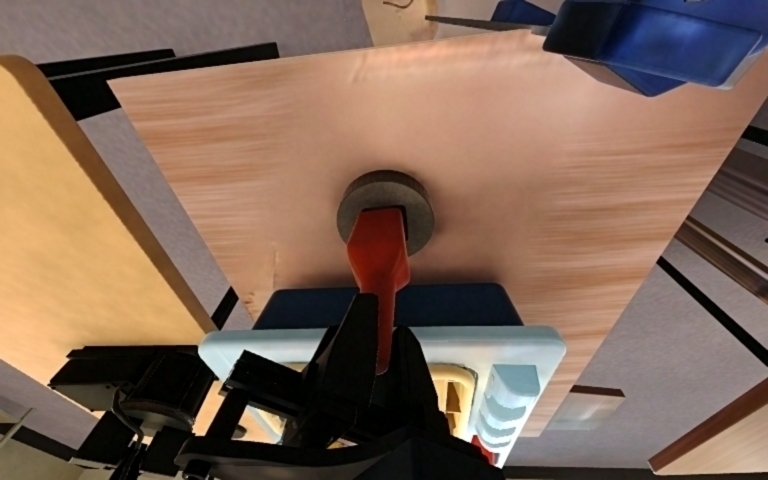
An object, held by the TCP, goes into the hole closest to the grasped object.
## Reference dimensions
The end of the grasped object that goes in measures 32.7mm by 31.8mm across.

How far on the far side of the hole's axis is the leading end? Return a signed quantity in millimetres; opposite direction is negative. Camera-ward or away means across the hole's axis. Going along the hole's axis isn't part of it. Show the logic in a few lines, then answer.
Leading end at x=381, y=229, hole at x=385, y=225
Gap along the axis ≈ 8.6 mm
Pushed straight in, it lands at x=382, y=222
Its miss has a component of 3.2 px towards the camera
Scale that way ≈ 1.1 px/mm
Offset = 3.2 / 1.1 = 2.9 mm
Answer: -2.9
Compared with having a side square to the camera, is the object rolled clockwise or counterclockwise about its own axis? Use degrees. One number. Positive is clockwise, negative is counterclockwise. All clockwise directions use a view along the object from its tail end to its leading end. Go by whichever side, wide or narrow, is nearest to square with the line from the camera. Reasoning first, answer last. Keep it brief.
Across its leading end, its midline runs from x=360, y=231 to x=403, y=226
Square to the camera, that would run from x=359, y=227 to x=403, y=230
So it's rolled about 13° counterclockwise
Answer: -13
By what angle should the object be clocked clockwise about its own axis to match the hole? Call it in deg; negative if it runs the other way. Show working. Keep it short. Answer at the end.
Across its leading end, its midline runs from x=360, y=231 to x=403, y=226
Matched to the hole, that would run from x=360, y=230 to x=403, y=227
So it's rolled about 2° counterclockwise
Answer: 2
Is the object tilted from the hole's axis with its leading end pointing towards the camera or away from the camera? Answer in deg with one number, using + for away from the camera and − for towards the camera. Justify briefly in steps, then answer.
If it were straight, the object would be seen about 36° from end-on
It's seen about 32° from end-on
Its tail end leans 36 - 32 = 4° towards the camera, so its leading end points away from the camera
Answer: 4
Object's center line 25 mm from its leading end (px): x=380, y=249
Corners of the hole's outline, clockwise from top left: x=359, y=208, x=405, y=204, x=408, y=241, x=367, y=244
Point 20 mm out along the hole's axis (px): x=384, y=242
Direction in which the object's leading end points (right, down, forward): [0.03, -0.56, 0.83]
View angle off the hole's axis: 35 degrees
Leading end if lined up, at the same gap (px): x=384, y=232
